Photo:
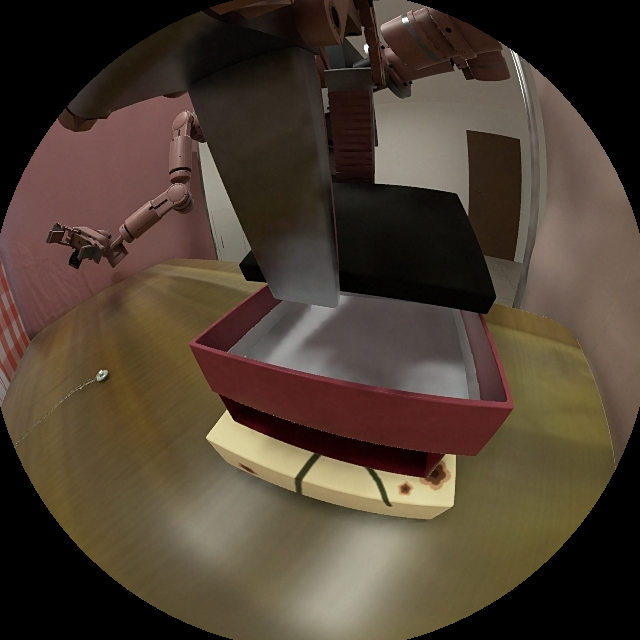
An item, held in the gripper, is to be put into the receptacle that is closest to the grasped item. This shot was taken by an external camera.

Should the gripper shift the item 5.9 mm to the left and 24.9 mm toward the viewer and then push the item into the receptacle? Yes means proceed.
No. Swing the item's rear end 21 deg away from the viewer, pivoting on its leading end. Then make that move, and push it straight in.

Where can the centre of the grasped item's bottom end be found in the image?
[375, 229]

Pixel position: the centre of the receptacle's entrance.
[360, 296]

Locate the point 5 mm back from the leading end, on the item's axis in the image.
[375, 219]

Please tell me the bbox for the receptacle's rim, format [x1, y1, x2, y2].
[192, 260, 509, 403]

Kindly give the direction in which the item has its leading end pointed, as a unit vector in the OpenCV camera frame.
[0.15, 0.61, 0.78]

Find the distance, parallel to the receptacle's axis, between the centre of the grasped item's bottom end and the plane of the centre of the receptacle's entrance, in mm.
19.0 mm

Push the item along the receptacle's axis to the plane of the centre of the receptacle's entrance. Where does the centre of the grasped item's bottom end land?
[375, 272]
